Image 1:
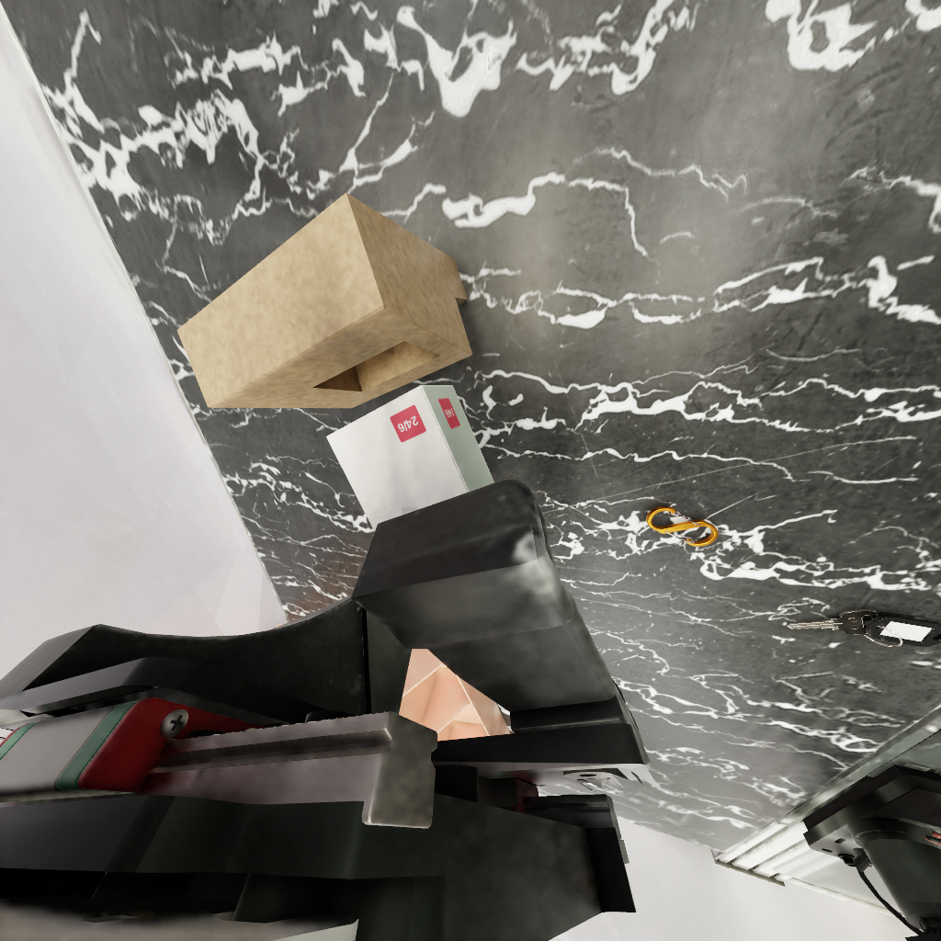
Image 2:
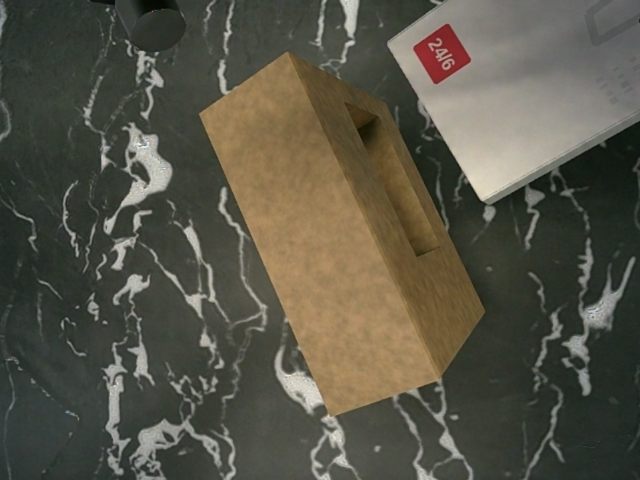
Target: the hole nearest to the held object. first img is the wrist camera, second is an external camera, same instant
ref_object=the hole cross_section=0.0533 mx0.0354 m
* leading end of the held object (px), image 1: (391, 409)
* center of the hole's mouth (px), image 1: (379, 370)
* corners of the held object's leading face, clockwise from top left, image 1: (325, 436), (421, 384), (452, 384), (372, 426)
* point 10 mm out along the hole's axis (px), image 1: (386, 390)
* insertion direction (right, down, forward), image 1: [-0.30, -0.95, -0.10]
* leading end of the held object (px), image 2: (440, 130)
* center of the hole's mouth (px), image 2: (395, 179)
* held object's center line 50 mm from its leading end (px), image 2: (601, 28)
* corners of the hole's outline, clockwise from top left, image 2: (343, 100), (378, 116), (441, 247), (416, 257)
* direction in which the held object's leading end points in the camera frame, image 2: [-0.81, 0.49, 0.32]
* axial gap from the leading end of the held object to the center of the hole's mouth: 21 mm
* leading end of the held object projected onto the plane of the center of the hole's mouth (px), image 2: (380, 163)
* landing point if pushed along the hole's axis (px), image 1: (376, 363)
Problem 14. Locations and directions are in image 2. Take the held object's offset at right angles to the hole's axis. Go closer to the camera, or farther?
Farther.
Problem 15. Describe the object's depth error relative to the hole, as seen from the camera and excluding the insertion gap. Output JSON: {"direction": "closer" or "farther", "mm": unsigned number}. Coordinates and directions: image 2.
{"direction": "closer", "mm": 8}
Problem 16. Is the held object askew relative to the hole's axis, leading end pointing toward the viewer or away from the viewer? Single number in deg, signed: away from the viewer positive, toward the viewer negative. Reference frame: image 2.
-5
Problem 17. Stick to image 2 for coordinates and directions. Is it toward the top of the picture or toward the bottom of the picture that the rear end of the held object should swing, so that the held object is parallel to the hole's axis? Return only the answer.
down
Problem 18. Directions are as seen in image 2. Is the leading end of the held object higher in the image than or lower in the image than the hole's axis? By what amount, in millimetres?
higher, 7 mm
